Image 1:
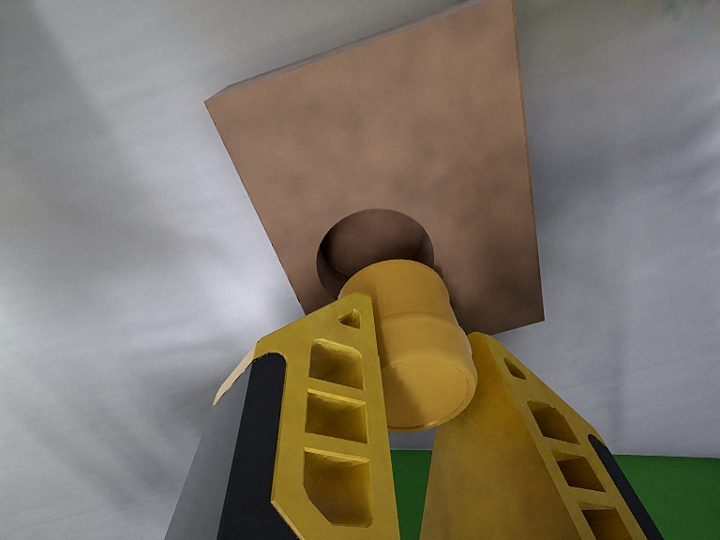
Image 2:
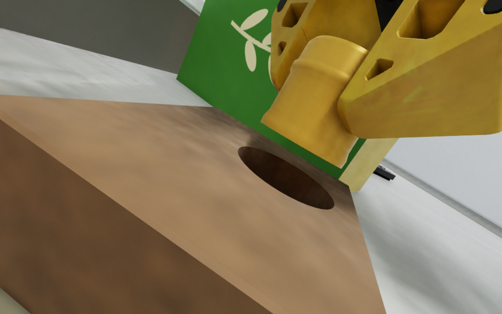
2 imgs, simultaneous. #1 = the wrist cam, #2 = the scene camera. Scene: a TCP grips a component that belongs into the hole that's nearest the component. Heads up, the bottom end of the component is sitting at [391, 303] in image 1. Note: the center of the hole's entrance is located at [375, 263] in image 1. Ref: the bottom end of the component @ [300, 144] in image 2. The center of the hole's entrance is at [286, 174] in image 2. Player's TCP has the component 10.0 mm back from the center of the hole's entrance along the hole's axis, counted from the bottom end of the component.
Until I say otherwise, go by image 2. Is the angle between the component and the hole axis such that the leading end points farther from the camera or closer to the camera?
closer
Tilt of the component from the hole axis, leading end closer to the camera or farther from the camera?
closer
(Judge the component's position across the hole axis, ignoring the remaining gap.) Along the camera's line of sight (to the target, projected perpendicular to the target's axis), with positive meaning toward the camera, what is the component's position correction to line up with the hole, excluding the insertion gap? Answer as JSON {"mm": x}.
{"mm": 9.4}
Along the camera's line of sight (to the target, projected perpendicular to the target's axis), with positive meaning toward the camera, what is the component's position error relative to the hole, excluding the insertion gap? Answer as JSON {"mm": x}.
{"mm": -9.4}
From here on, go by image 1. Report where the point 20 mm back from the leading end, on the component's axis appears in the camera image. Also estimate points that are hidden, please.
[404, 354]
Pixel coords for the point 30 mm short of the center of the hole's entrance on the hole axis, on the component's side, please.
[387, 322]
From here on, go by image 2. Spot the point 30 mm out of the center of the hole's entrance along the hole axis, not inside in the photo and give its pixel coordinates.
[334, 95]
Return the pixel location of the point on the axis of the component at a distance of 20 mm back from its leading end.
[329, 96]
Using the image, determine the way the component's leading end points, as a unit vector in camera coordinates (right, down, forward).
[-0.49, 0.86, 0.15]
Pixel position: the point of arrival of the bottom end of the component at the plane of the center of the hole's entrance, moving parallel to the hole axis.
[286, 167]
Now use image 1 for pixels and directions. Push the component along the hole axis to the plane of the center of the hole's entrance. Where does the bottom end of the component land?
[387, 286]
